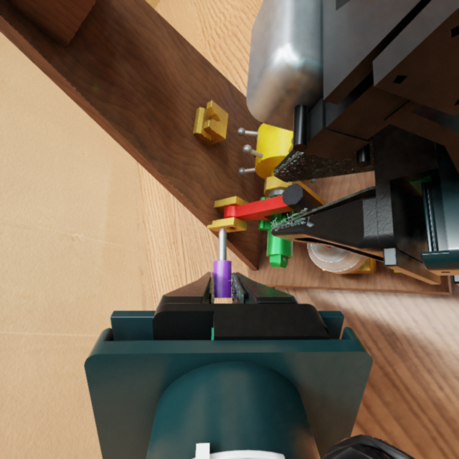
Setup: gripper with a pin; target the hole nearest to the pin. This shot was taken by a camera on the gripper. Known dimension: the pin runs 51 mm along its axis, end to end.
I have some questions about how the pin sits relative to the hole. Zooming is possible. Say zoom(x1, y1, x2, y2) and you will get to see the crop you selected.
zoom(170, 200, 270, 300)
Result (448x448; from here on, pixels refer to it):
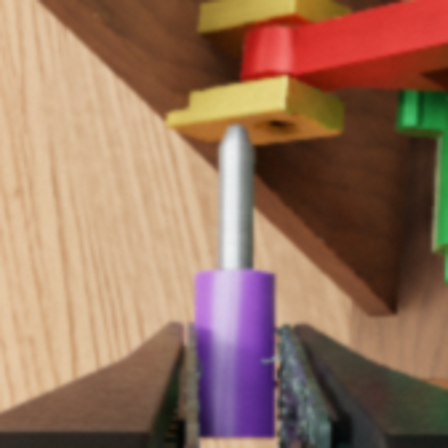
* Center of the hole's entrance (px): (278, 127)
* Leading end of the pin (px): (236, 126)
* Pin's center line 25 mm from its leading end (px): (235, 274)
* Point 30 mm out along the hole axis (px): (262, 302)
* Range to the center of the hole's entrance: 21.0 cm
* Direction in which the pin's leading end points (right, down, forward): [0.00, -0.97, 0.24]
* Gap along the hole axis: 1.4 mm
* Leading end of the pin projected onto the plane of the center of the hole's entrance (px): (237, 118)
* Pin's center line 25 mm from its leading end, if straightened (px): (222, 273)
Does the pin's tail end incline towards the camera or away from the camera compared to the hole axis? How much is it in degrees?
1° away
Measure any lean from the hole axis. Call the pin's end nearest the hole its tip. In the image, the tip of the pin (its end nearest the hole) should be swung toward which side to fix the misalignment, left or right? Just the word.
right
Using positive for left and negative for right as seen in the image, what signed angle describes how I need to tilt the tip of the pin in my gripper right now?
-5°
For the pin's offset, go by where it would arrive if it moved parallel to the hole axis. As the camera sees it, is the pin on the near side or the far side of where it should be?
the near side
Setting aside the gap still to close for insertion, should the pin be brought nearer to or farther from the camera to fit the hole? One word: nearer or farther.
farther
